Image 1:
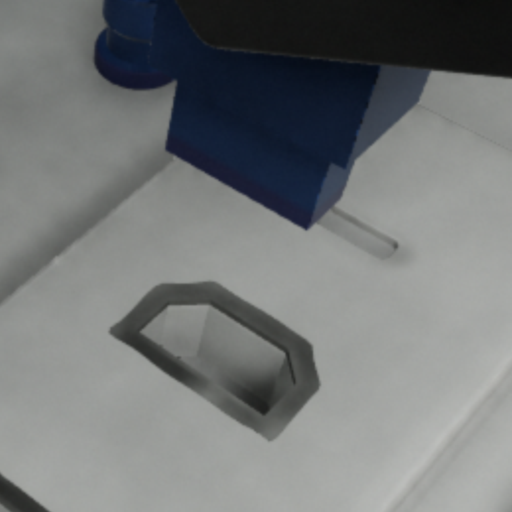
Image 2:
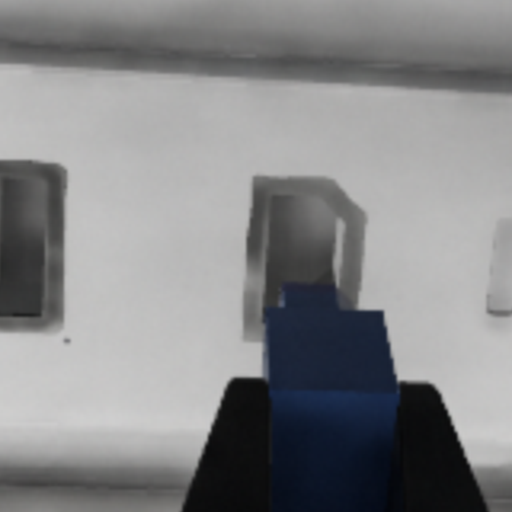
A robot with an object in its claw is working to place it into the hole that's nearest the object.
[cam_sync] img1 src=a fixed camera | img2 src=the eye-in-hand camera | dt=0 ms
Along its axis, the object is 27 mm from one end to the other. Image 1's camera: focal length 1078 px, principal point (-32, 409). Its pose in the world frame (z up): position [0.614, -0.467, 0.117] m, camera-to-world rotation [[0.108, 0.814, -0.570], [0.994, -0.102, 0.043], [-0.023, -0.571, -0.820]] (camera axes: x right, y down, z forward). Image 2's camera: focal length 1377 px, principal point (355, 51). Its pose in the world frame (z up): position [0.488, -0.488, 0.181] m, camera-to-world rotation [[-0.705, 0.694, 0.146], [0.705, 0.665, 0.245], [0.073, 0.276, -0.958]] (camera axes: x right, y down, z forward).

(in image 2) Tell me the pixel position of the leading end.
(312, 352)
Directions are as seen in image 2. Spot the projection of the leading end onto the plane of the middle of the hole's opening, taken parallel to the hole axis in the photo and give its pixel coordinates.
(303, 250)
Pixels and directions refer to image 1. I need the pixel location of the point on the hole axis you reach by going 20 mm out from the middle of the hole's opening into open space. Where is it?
(257, 228)
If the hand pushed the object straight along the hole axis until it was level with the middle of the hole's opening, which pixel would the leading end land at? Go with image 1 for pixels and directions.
(211, 340)
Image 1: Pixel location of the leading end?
(256, 168)
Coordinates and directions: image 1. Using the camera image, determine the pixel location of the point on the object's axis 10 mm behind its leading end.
(279, 85)
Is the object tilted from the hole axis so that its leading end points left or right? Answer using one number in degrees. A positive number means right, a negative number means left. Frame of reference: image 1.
0
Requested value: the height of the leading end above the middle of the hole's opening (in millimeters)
27.4 mm
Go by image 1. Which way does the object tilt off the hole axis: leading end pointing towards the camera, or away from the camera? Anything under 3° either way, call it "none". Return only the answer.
none
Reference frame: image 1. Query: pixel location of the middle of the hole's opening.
(223, 347)
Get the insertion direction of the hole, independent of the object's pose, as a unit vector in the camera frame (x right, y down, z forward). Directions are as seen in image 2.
[-0.07, -0.28, 0.96]
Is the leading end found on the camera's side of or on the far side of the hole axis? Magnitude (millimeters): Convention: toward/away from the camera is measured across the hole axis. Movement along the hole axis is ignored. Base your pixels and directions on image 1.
far side, 0.5 mm
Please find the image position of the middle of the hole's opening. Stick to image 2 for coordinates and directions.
(304, 261)
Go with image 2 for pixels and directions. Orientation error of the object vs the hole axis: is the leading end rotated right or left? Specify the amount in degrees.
0°
